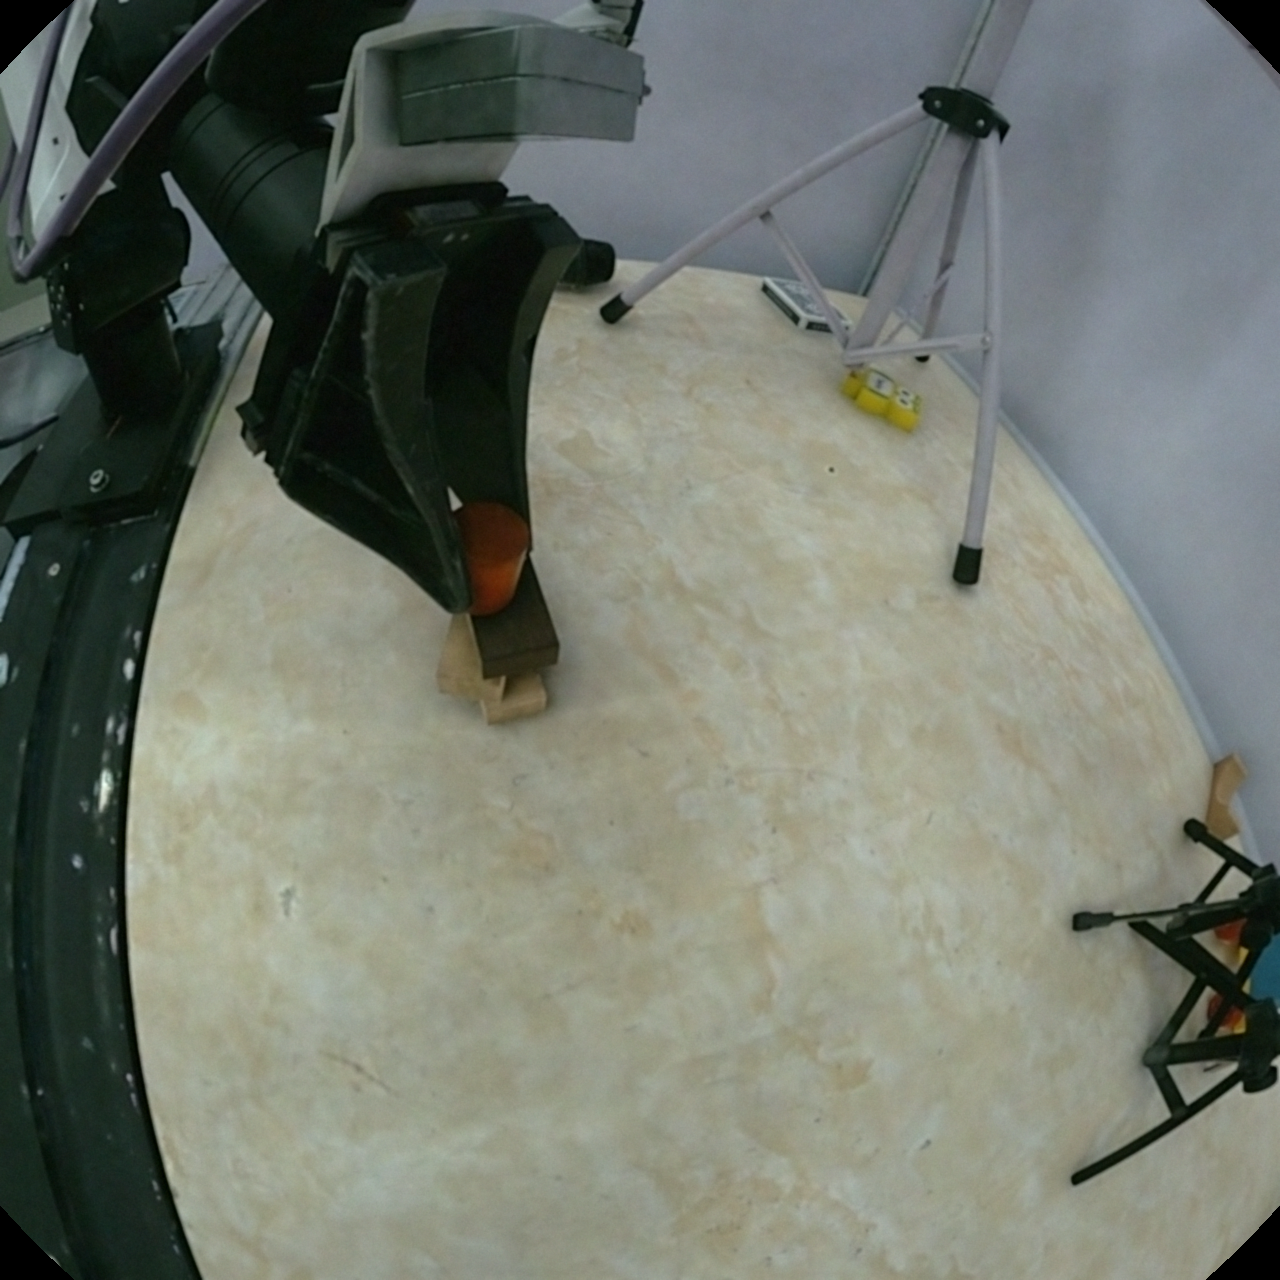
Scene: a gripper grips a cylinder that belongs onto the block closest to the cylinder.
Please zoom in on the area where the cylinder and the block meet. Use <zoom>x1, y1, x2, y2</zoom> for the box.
<zoom>400, 440, 640, 680</zoom>
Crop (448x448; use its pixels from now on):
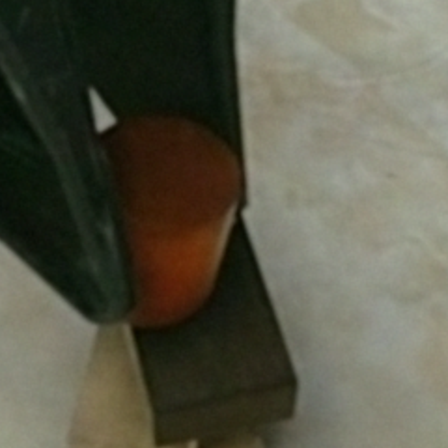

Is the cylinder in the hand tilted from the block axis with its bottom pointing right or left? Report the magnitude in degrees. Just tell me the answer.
Left, 9.2 degrees

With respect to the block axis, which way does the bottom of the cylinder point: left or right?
Left

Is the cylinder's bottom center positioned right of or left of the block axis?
Left

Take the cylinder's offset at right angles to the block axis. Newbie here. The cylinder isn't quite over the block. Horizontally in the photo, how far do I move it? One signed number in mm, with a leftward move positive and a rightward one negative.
-10 mm

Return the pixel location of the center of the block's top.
[191, 276]

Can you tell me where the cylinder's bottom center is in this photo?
[141, 268]

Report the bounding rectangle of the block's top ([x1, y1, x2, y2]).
[95, 161, 301, 415]

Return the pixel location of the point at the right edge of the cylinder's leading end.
[213, 274]

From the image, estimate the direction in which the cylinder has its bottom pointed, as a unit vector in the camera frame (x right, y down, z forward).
[-0.34, 0.55, 0.76]

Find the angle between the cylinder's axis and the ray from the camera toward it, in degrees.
39.7 degrees

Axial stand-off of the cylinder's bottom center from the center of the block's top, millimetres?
4 mm

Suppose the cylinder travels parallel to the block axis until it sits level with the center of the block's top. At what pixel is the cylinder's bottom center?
[142, 281]

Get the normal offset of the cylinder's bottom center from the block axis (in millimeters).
10 mm
